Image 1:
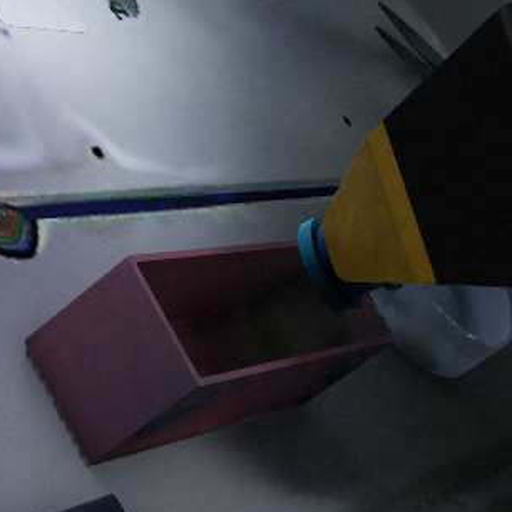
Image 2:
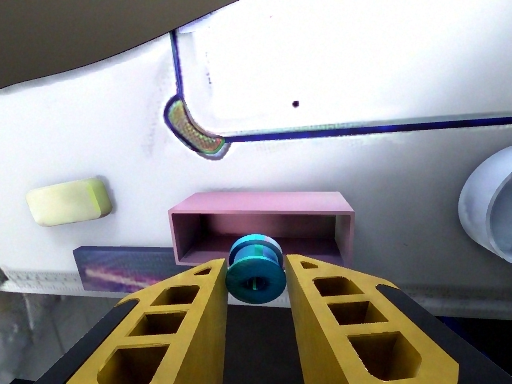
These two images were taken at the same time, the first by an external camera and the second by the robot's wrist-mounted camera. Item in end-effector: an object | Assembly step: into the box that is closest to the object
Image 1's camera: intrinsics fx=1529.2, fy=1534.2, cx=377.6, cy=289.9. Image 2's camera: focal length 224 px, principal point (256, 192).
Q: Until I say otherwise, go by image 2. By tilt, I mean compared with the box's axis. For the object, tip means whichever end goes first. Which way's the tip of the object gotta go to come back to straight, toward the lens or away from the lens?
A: Away
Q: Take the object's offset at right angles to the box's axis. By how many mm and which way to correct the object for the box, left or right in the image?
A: 2.0 mm left
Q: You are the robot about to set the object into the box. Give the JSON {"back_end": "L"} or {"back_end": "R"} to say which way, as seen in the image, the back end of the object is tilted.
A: {"back_end": "R"}
